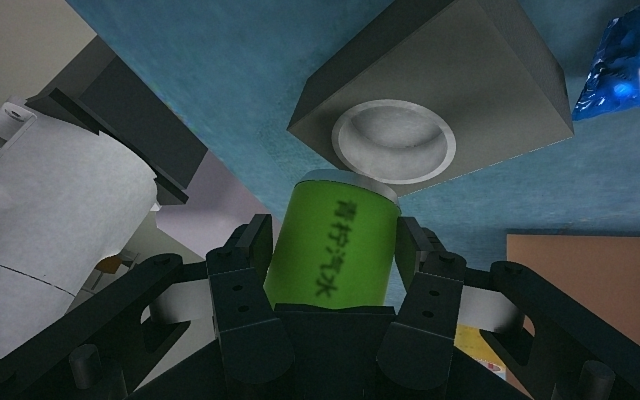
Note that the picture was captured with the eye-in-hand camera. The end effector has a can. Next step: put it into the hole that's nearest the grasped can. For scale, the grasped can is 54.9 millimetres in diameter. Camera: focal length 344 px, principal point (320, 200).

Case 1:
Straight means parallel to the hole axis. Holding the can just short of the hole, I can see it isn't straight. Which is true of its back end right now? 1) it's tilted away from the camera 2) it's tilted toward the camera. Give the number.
1

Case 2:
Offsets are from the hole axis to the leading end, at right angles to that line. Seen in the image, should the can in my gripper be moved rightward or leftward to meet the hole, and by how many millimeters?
Rightward, 15.9 mm

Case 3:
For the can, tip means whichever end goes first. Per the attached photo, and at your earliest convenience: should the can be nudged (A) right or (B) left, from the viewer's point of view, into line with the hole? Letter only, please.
A
